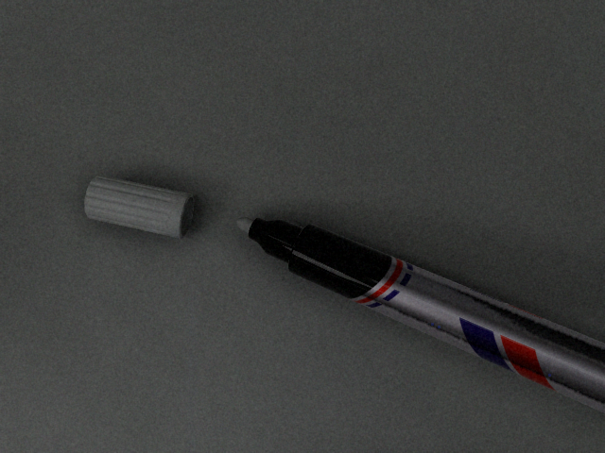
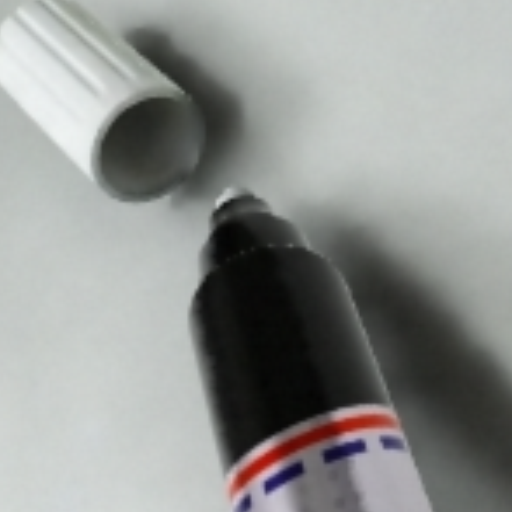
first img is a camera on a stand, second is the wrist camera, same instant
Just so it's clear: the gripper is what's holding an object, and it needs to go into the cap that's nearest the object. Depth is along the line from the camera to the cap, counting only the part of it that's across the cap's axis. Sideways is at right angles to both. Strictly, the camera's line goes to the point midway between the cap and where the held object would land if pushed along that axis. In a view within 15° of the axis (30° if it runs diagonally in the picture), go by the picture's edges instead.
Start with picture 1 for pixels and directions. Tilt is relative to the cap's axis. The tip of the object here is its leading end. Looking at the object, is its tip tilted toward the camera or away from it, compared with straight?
away
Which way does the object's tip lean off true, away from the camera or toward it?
Away
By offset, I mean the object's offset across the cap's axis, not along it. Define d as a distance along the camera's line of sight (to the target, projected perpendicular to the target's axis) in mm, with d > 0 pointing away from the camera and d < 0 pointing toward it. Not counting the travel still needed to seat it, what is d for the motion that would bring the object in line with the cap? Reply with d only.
-1.6
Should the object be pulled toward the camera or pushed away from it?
pulled
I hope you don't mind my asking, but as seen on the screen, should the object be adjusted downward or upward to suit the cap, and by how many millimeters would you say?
Downward, 1.8 mm
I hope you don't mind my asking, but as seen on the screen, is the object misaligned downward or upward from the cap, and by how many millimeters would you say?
Upward, 1.8 mm
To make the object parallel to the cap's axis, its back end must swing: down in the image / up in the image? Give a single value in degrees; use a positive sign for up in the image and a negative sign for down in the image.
10
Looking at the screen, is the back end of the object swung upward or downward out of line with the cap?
downward
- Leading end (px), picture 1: (236, 220)
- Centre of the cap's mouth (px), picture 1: (187, 216)
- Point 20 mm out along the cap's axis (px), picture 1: (254, 230)
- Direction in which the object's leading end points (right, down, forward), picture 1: [-0.89, -0.37, 0.27]
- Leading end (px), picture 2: (232, 192)
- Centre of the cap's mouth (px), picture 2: (150, 147)
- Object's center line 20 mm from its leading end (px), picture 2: (267, 305)
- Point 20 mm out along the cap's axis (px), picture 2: (241, 232)
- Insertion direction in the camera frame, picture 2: [-0.56, -0.40, 0.72]
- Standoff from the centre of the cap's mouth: 14.1 mm
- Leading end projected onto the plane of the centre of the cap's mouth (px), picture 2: (168, 134)
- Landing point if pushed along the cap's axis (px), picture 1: (189, 210)
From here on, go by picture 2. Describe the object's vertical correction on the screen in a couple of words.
Move it down
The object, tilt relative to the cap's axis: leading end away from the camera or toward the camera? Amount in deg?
10° away
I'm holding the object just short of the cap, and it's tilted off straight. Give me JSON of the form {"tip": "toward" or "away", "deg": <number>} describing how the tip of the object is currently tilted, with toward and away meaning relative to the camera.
{"tip": "away", "deg": 10}
